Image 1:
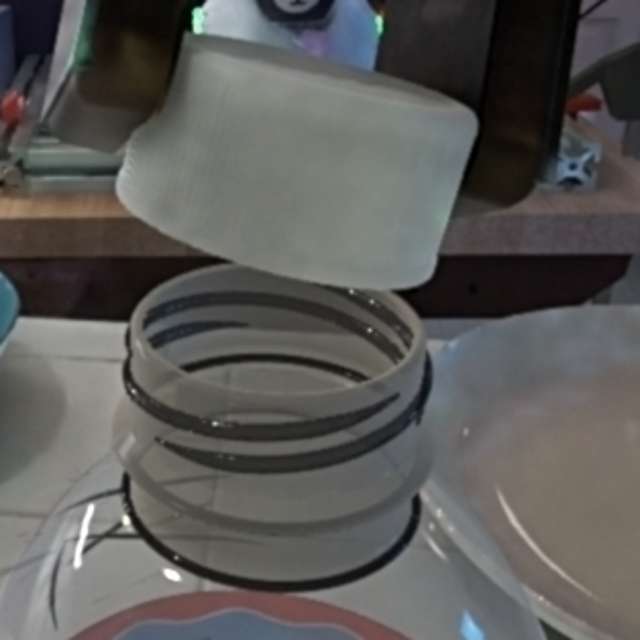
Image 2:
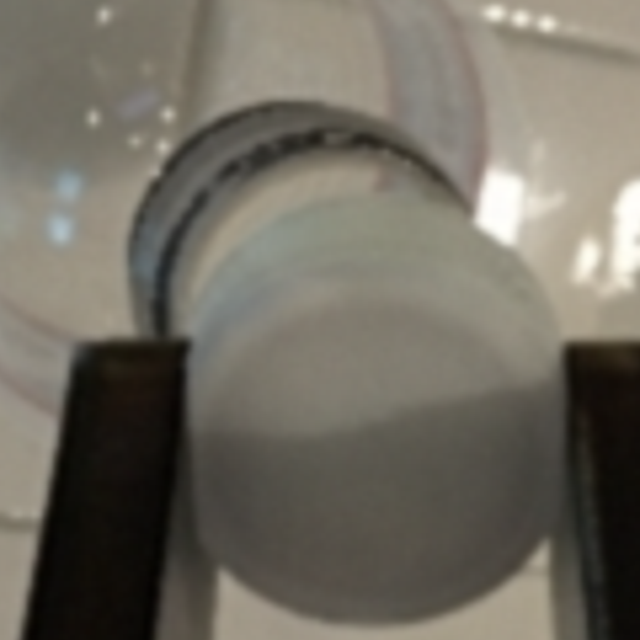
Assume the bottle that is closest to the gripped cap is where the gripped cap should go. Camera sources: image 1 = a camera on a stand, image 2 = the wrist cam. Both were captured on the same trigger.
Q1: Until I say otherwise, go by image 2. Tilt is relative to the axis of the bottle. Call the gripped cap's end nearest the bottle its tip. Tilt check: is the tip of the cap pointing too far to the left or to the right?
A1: right
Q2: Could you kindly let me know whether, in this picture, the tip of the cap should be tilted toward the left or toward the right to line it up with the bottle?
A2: The tip should be tilted toward the left.
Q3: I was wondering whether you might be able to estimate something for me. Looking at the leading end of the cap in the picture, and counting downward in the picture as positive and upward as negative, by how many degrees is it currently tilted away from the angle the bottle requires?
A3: -5°
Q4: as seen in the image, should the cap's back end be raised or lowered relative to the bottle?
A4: it should be raised.
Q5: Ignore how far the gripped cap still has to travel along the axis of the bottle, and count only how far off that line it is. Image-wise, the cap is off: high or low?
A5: Low
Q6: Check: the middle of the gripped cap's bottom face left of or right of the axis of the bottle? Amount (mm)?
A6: right, 0.3 mm
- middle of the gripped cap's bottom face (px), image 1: (271, 226)
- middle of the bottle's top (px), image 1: (275, 319)
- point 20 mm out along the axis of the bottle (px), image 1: (286, 80)
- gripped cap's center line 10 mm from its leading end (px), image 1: (307, 105)
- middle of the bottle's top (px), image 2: (340, 319)
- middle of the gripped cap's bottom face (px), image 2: (372, 374)
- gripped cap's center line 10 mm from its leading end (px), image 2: (372, 437)
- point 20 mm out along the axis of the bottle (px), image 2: (420, 408)
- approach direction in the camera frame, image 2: [-0.26, -0.30, 0.92]
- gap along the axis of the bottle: 7.6 mm
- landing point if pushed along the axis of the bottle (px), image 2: (345, 343)
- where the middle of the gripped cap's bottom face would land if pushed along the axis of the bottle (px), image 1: (268, 310)
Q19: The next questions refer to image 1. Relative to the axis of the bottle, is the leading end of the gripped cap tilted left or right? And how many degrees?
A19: left, 13°
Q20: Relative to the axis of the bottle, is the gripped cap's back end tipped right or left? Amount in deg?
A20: right, 13°
